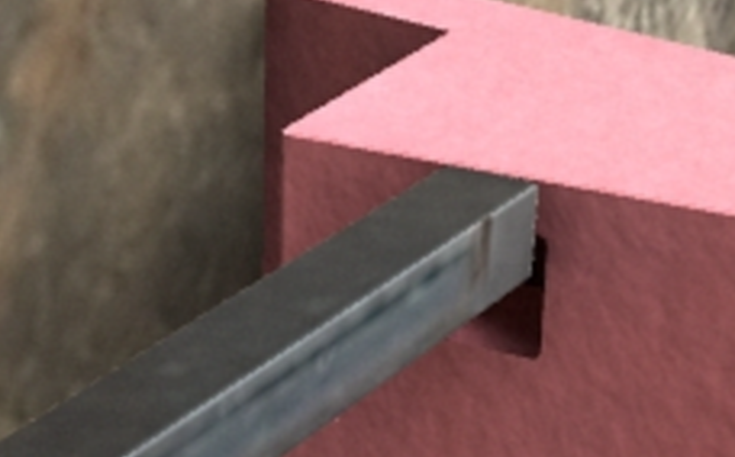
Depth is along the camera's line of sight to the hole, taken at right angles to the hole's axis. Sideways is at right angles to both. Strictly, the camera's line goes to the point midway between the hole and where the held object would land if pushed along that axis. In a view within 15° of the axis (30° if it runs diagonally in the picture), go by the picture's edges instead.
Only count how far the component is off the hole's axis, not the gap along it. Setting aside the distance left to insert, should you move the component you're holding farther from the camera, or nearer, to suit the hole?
Farther
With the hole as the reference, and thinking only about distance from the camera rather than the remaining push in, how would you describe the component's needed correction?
Further from the camera
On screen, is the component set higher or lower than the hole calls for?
higher
